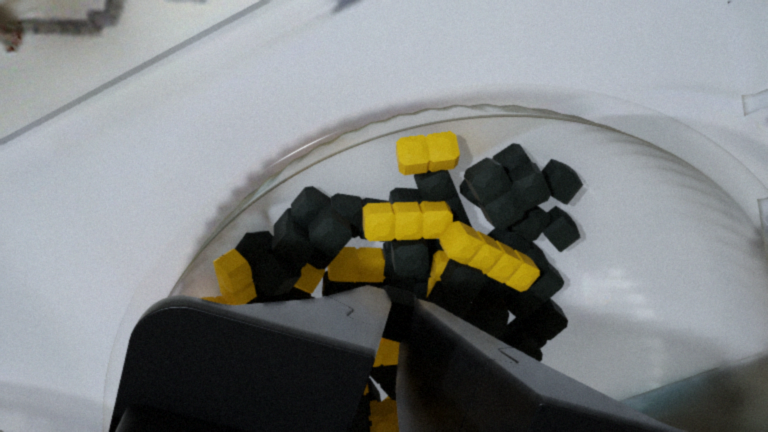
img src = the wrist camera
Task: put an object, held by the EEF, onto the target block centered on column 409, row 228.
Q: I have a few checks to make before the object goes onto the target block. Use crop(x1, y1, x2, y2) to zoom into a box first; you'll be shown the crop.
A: crop(260, 142, 550, 432)
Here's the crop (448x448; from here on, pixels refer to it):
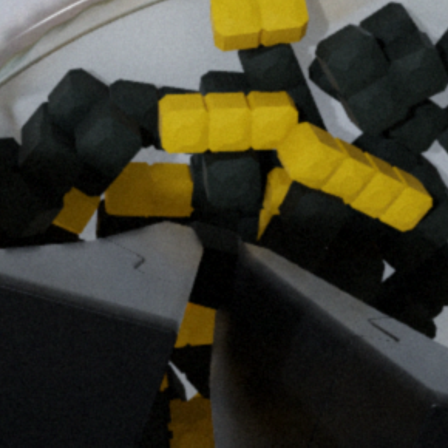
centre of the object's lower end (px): (206, 253)
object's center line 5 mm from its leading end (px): (206, 271)
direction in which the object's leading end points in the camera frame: [0.02, -0.37, 0.93]
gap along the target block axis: 34.6 mm
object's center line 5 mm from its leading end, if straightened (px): (211, 274)
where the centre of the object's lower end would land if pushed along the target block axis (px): (179, 133)
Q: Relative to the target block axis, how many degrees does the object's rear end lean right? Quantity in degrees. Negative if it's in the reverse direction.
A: -6
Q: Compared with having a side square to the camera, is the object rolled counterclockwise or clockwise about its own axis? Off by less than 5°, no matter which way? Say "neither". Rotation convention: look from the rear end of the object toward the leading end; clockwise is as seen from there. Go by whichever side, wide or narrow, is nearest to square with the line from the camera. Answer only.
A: clockwise
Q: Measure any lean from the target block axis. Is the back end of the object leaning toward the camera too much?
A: Yes
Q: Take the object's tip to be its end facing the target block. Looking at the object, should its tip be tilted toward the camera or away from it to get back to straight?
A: toward
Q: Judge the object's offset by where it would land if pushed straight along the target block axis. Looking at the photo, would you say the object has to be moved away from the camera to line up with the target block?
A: Yes
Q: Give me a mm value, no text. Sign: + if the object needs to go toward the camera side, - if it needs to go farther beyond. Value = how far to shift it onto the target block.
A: -2.1
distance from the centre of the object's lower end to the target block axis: 8.0 mm
